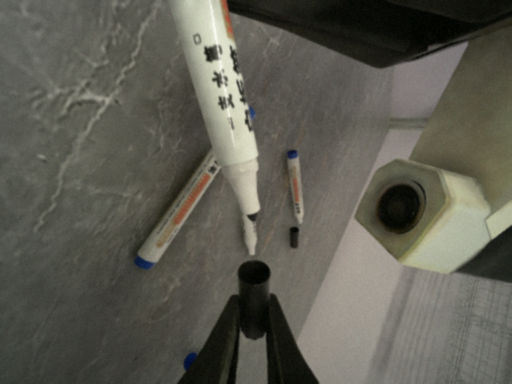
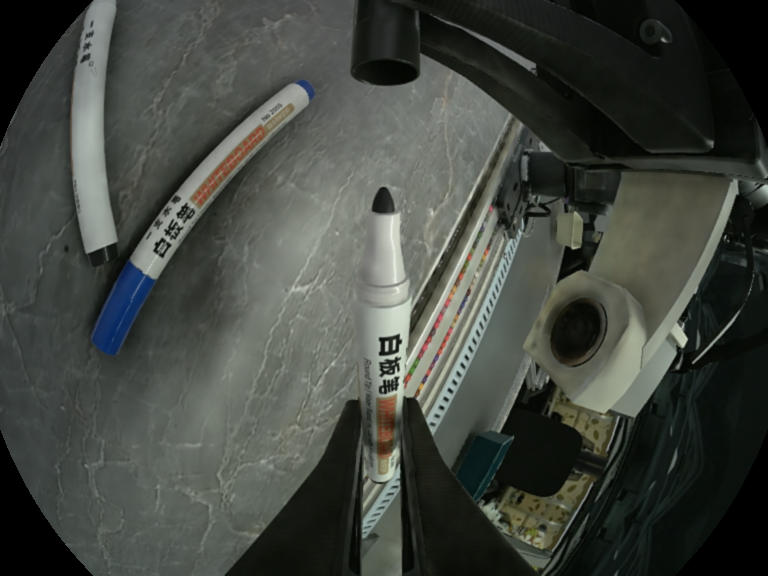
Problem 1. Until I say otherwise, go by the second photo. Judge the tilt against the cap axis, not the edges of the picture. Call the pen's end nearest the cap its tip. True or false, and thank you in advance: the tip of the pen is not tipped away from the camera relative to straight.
True
